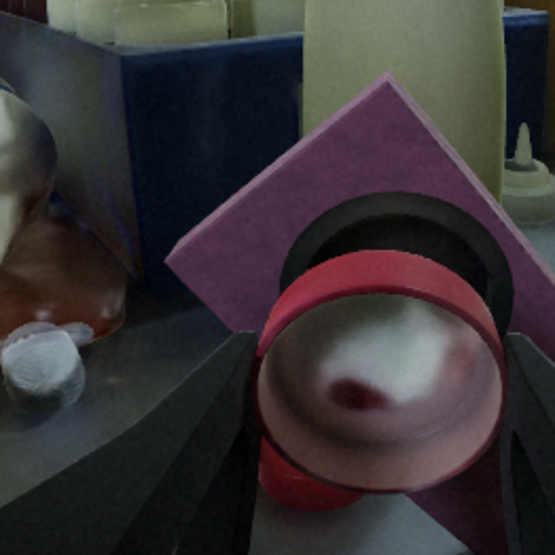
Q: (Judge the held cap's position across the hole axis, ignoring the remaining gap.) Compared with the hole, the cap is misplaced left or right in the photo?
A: Left

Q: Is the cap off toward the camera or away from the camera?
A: toward the camera
